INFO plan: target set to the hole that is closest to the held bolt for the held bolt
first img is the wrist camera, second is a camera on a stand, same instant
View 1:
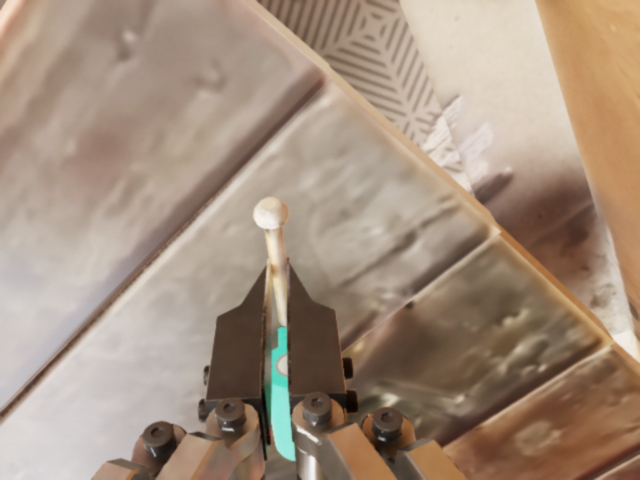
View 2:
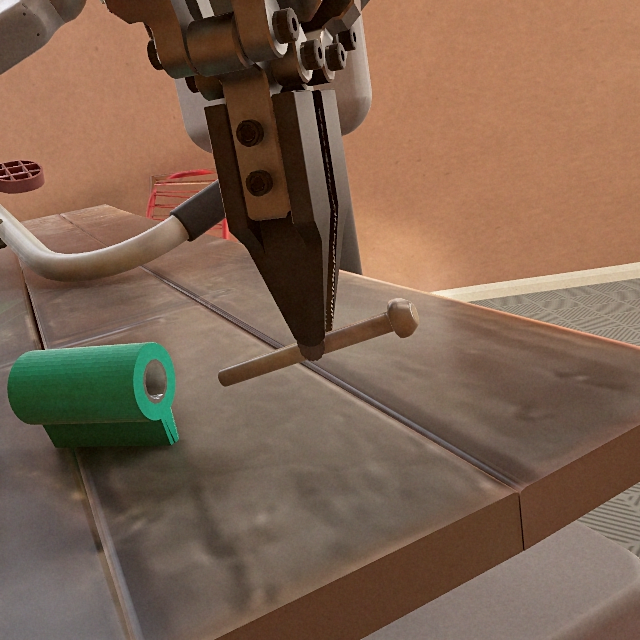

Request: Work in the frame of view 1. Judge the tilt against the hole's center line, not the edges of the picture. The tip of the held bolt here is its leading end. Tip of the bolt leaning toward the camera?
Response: No
